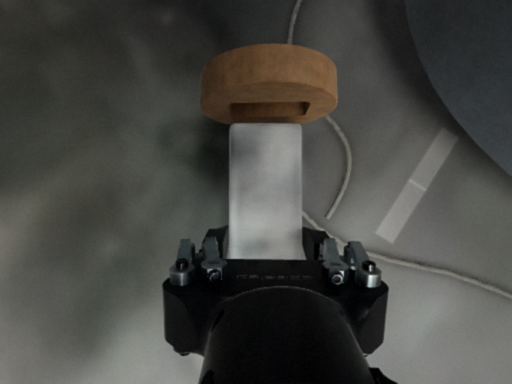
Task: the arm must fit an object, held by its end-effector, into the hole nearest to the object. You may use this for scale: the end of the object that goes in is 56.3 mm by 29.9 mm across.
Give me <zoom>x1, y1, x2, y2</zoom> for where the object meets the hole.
<zoom>120, 40, 380, 300</zoom>
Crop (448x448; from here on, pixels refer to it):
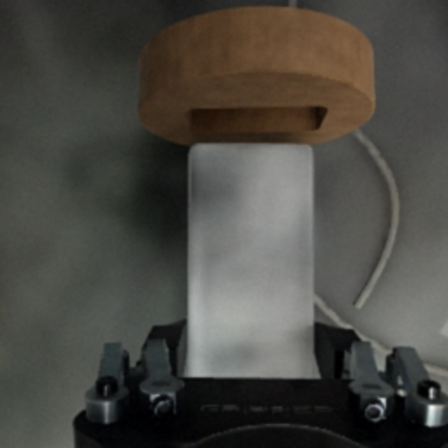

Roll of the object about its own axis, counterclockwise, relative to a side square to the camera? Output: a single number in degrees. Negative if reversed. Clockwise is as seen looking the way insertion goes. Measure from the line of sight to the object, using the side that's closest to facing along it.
-2

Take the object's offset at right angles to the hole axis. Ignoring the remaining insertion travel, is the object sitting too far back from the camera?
Yes.

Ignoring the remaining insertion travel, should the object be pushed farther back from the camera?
No.

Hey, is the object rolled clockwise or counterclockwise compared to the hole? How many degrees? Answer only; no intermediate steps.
Clockwise, 1°

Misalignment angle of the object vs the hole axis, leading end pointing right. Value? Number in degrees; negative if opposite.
+1

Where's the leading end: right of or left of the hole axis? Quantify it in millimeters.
Left, 2 mm

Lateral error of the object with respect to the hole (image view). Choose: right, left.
Left

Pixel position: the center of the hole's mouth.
[255, 120]

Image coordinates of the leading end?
[250, 149]

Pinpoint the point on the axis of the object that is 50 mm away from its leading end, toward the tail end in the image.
[250, 256]

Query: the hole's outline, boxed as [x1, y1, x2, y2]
[183, 105, 330, 133]

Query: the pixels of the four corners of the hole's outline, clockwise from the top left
[183, 108], [330, 105], [317, 131], [191, 133]

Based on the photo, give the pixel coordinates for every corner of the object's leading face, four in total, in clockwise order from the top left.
[191, 141], [312, 142], [303, 157], [195, 156]

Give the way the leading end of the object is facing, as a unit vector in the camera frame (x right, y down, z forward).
[0.01, -1.00, 0.03]

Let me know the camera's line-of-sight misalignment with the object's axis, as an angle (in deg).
75°

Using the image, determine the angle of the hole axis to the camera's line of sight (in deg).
71°

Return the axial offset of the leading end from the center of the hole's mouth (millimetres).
7 mm

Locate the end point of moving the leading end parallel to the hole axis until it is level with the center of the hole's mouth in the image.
[250, 133]

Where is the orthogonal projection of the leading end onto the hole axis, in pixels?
[256, 137]
